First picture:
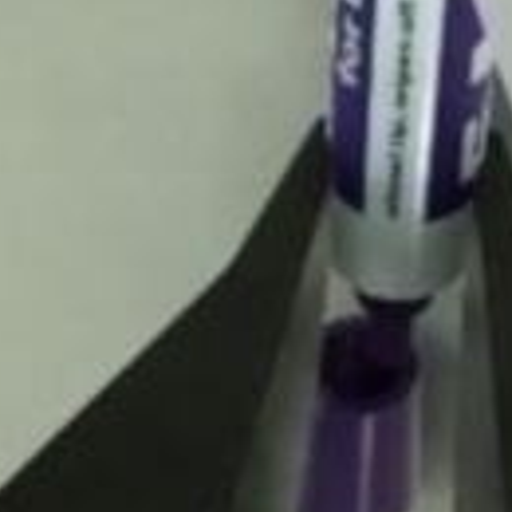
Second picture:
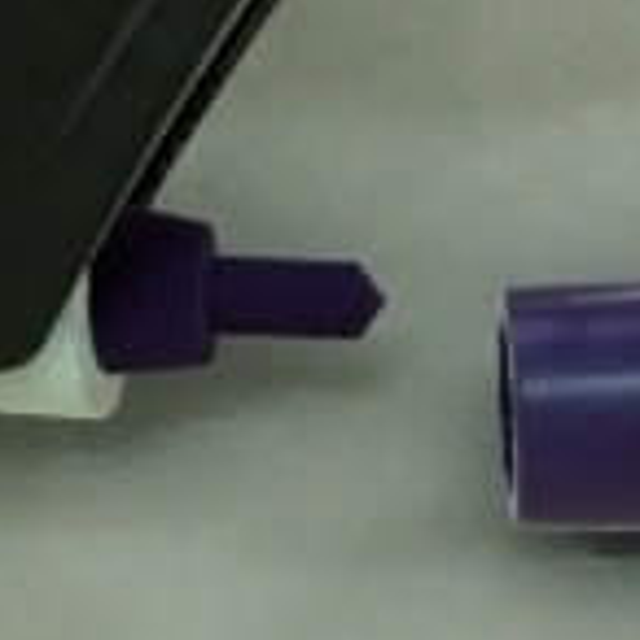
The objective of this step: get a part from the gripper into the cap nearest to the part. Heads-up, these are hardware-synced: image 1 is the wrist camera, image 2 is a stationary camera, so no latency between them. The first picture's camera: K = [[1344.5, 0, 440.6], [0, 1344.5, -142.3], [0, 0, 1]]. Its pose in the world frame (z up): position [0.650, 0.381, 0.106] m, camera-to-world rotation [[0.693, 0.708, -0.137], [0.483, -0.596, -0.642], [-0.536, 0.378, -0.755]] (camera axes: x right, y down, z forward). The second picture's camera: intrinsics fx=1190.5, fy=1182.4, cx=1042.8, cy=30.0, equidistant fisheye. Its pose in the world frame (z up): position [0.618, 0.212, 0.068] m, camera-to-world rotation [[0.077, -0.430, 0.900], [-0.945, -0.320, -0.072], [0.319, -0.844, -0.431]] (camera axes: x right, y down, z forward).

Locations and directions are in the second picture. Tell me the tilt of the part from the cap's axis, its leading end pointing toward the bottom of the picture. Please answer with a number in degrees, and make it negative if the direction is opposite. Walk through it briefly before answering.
Leading end at [388, 301]
10 mm back along its center line: [238, 295]
If it were straight, that would be at [238, 295]
The difference has a component of 0.0 px toward the top of the picture
At about 15.89 px/mm, that's 0.0 / 15.89 = 0.0 mm
Its tail end leans asin(0.0 / 10) = 0° that way
Final answer: 0

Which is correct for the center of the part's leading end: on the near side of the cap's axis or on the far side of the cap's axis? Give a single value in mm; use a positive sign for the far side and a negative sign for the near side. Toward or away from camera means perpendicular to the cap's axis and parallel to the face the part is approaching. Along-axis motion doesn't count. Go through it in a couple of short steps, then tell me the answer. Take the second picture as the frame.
The second picture: leading end at [388, 301], cap at [505, 407]
The first picture: leading end at [388, 362], cap at [357, 361]
Let g be the gap along the axis, d the offset away from the second picture's camera, and s the offset downward in the second picture
s ≈ -6.7 mm
In the second picture it looks 7.4 mm out along the axis: 1.0 g + 0.07 d = 7.4
In the first picture it looks 3.6 mm across the axis (right is positive): 0.96 d - 0.27 s = 3.6
Solving: g = 7.3 mm, d = 1.9 mm
Final answer: 1.9

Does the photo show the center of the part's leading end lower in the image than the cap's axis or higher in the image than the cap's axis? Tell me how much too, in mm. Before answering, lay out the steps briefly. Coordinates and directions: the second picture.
Leading end at [388, 301], cap at [505, 407]
Gap along the axis ≈ 7.4 mm
Pushed straight in, it lands at [499, 303]
Its miss has a component of 104.2 px toward the top of the picture
Scale that way ≈ 15.58 px/mm
Offset = 104.2 / 15.58 = 6.7 mm
Final answer: higher, 6.7 mm
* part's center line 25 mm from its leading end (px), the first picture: [401, 204]
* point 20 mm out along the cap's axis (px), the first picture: [367, 244]
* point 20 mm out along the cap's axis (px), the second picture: [196, 401]
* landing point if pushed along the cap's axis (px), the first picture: [384, 404]
